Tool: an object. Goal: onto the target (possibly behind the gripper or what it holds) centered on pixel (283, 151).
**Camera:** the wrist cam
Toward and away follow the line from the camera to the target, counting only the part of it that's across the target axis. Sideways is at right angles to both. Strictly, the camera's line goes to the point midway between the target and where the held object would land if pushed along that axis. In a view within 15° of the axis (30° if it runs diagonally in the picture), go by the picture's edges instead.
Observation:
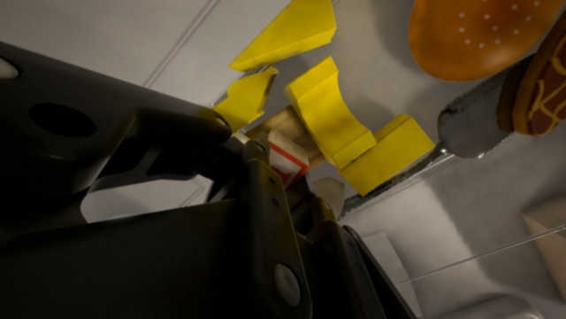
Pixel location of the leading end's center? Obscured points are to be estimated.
[279, 154]
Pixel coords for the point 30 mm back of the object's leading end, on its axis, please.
[275, 171]
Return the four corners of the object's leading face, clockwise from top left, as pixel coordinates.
[272, 127], [306, 150], [284, 179], [252, 159]
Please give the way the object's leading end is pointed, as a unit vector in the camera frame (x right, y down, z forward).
[0.05, -0.36, 0.93]
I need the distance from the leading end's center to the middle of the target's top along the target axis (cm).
0.30 cm
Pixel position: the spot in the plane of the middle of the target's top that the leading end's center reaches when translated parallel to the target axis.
[279, 153]
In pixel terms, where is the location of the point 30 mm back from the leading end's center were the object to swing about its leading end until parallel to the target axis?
[272, 171]
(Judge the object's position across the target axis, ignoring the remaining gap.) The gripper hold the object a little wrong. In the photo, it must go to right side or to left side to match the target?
Right side
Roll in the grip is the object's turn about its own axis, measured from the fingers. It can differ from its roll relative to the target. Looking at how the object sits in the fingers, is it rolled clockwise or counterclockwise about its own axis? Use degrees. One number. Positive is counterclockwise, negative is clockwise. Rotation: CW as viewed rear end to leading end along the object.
+10
